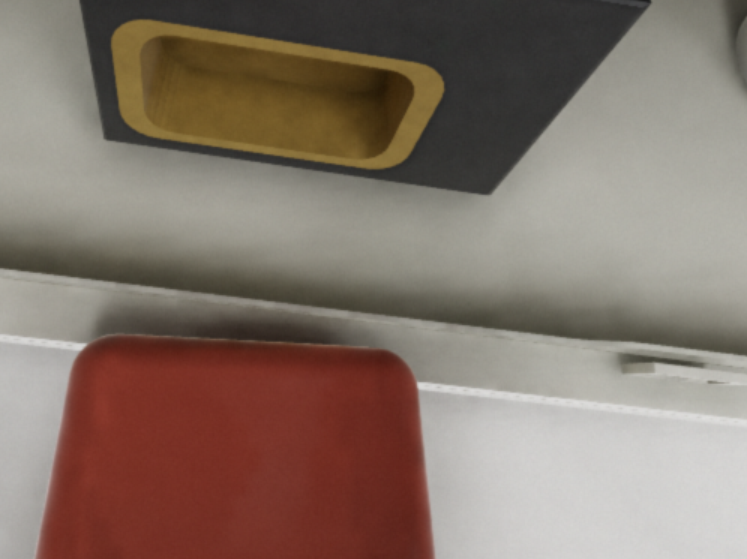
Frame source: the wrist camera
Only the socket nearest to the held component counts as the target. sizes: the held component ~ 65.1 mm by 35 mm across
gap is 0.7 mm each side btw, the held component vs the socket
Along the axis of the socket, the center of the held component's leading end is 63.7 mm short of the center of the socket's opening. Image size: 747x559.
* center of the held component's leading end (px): [245, 357]
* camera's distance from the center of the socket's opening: 15.7 cm
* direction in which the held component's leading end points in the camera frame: [0.01, -0.85, 0.52]
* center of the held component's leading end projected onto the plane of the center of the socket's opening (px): [271, 117]
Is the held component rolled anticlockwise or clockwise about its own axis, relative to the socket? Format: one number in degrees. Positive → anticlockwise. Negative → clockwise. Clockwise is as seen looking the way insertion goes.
+0.5
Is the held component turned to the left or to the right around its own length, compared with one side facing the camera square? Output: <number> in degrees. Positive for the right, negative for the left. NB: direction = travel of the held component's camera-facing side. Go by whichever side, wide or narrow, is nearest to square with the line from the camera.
+4.1
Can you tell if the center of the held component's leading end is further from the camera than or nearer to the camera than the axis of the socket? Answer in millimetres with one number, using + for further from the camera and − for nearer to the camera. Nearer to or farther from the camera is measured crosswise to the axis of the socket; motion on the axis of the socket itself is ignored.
+5
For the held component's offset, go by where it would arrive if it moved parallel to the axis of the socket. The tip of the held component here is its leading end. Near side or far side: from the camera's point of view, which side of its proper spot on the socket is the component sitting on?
Far side
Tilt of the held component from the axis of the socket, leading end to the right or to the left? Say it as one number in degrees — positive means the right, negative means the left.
-3.9
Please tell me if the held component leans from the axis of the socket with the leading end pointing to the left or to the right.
left
